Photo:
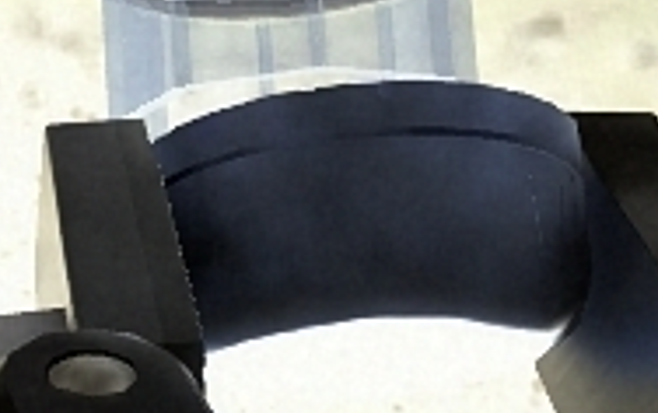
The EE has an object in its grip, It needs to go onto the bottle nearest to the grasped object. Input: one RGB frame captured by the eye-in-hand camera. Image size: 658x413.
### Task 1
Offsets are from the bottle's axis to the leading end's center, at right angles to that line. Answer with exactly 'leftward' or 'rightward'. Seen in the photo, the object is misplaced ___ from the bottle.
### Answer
rightward
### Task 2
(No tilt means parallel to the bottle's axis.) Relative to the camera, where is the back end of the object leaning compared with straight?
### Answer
Toward the camera
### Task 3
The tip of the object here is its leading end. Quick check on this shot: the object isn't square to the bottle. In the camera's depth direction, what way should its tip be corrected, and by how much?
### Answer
Toward the camera, 4°
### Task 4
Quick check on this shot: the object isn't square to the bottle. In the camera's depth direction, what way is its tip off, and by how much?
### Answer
Away from the camera, 4°
